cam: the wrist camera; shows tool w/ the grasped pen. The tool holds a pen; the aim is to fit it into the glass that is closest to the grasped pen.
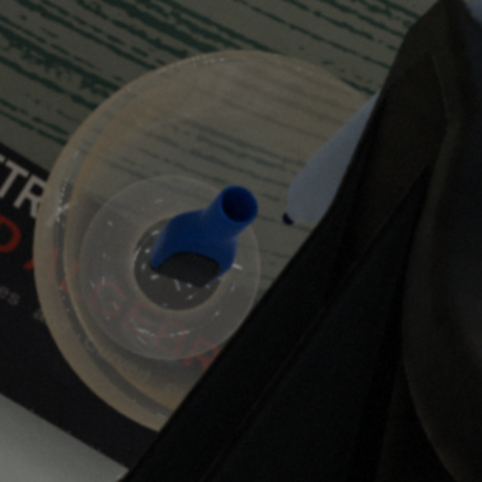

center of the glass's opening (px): (249, 237)
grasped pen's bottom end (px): (287, 219)
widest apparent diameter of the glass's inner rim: 365 px
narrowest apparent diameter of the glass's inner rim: 353 px
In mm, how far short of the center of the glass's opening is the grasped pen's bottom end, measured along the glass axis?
Unclear when looking along the axis: probably 17 to 41 mm. A side view would help.
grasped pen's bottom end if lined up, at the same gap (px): (282, 225)
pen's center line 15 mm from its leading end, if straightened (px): (307, 212)
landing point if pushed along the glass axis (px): (254, 232)
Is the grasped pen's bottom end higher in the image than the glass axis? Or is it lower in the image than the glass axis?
higher
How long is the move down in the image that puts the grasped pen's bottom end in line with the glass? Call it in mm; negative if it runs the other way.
1.1
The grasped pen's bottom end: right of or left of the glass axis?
right
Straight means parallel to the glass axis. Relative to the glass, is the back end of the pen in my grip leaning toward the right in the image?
Yes
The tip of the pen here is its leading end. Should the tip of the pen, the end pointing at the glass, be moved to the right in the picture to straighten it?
Yes
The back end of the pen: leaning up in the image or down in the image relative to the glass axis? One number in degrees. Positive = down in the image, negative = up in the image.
-12
